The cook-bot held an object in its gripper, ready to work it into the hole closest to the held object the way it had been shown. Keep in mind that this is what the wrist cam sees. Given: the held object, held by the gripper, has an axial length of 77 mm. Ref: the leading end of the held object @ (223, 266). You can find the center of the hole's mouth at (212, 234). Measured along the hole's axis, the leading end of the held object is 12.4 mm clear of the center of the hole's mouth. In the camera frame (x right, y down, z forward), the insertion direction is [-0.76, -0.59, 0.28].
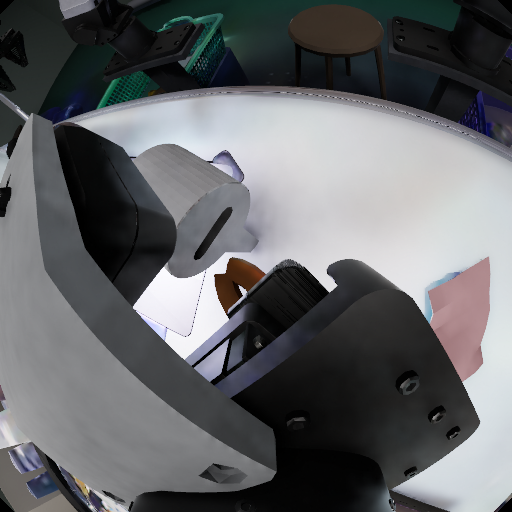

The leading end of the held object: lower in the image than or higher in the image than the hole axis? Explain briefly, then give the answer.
Leading end at (223, 266), hole at (212, 234)
Gap along the axis ≈ 12.4 mm
Pushed straight in, it lands at (209, 253)
Its miss has a component of 17.5 px toward the bottom of the picture
Scale that way ≈ 1.67 px/mm
Offset = 17.5 / 1.67 = 10.5 mm
=> lower

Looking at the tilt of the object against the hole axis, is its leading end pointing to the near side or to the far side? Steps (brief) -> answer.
Leading end at (223, 266)
10 mm back along its center line: (233, 278)
If it were straight, that would be at (235, 276)
The difference has a component of 0.2 px to the near side
At about 0.5 px/mm, that's 0.2 / 0.5 = 0.4 mm
Its back end leans asin(0.4 / 10) = 2° that way, so its leading end points to the far side
=> far side

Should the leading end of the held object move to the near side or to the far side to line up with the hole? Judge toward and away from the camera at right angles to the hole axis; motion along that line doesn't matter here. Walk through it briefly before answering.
Leading end at (223, 266), hole at (212, 234)
Gap along the axis ≈ 12.4 mm
Pushed straight in, it lands at (209, 253)
Its miss has a component of 10.0 px to the far side
Scale that way ≈ 0.73 px/mm
Offset = 10.0 / 0.73 = 13.7 mm
=> near side

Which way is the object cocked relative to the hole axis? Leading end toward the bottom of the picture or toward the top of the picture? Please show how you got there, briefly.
Leading end at (223, 266)
10 mm back along its center line: (233, 278)
If it were straight, that would be at (235, 276)
The difference has a component of 3.3 px toward the bottom of the picture
At about 1.69 px/mm, that's 3.3 / 1.69 = 2.0 mm
Its back end leans asin(2.0 / 10) = 12° that way, so its leading end points toward the top of the picture
=> up

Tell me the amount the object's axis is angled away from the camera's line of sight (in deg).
68°

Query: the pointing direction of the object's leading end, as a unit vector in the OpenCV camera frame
[-0.61, -0.72, 0.33]

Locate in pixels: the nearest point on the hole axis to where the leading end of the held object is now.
(228, 246)
